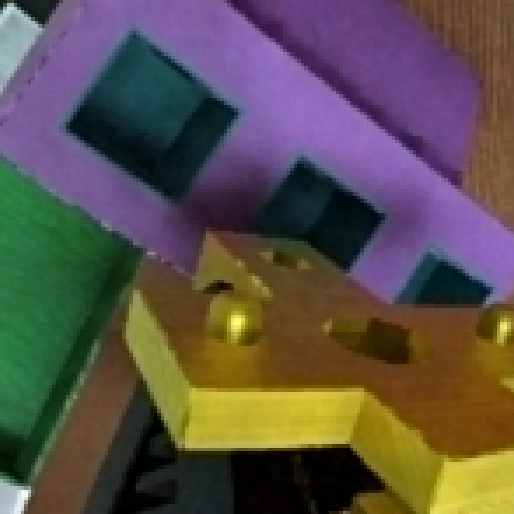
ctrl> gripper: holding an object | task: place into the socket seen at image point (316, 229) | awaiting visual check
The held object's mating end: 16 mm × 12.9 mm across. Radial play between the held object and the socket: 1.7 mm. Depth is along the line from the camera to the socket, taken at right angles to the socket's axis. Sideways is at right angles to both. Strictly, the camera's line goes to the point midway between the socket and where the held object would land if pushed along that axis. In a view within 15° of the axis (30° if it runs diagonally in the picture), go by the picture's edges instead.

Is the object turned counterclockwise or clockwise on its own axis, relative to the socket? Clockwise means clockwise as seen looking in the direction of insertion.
Counterclockwise

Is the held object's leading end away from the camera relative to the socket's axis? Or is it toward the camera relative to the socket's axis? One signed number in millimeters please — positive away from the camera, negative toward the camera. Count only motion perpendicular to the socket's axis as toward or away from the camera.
-5

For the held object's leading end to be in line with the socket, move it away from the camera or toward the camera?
Away

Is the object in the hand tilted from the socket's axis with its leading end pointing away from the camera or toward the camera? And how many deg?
Toward, 1 degree

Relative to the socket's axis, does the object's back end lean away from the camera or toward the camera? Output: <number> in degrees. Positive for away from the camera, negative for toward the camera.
1

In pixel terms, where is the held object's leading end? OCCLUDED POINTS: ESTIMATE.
[247, 275]

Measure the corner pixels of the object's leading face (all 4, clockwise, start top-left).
[206, 228], [304, 241], [284, 317], [187, 309]

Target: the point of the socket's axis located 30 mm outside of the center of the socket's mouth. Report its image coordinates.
[423, 305]

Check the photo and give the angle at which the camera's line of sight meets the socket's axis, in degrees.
32 degrees

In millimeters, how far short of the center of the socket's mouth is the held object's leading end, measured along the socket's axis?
3 mm

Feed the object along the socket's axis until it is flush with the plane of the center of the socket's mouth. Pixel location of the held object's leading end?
[240, 267]

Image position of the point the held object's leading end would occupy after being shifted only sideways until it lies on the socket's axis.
[324, 236]
